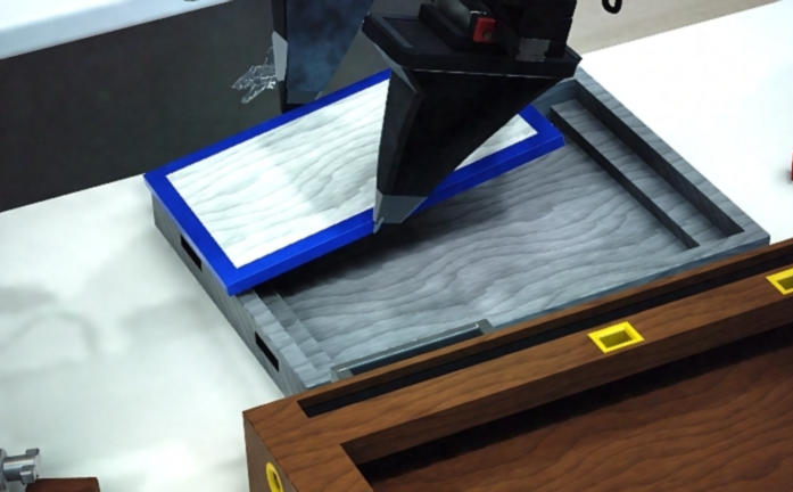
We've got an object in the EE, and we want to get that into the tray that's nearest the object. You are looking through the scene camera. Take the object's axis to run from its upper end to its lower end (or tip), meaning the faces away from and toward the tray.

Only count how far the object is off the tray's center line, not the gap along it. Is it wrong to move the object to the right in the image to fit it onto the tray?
No

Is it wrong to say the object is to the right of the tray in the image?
Yes

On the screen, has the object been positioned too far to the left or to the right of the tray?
It has been positioned too far to the left.

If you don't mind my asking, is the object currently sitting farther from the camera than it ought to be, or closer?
farther

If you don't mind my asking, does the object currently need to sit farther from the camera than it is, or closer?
closer

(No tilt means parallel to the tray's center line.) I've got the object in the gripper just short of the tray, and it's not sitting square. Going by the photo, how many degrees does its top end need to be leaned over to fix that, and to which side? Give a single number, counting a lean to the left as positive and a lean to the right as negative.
-8°

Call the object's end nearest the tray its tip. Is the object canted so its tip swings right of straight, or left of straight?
Right

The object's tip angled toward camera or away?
away

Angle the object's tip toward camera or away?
toward
